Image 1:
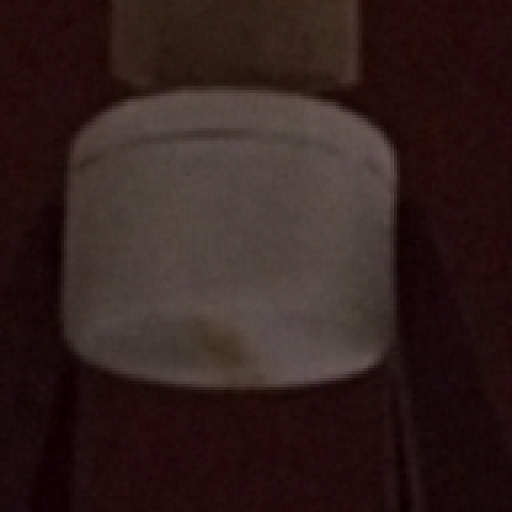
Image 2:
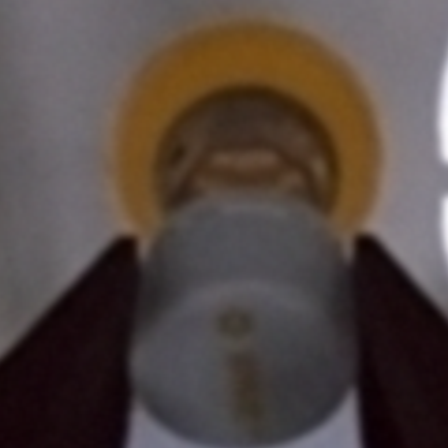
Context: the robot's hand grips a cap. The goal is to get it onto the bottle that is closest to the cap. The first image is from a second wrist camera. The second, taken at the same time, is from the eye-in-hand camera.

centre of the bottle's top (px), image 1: (236, 81)
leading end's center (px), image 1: (232, 163)
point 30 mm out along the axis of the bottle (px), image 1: (234, 371)
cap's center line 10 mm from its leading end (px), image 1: (230, 259)
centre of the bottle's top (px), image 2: (246, 215)
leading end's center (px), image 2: (246, 270)
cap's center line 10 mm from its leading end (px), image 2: (245, 322)
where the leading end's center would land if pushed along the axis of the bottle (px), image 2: (246, 250)
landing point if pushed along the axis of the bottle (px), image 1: (233, 75)

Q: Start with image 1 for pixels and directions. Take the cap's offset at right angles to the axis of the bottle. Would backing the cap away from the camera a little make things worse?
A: No

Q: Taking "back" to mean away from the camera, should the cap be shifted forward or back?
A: back

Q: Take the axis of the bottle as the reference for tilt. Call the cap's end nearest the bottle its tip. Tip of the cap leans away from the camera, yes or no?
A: Yes

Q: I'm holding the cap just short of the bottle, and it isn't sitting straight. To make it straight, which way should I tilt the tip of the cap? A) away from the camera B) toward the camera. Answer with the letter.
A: B

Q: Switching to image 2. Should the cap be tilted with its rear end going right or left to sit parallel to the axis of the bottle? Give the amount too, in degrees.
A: 0.7 degrees right
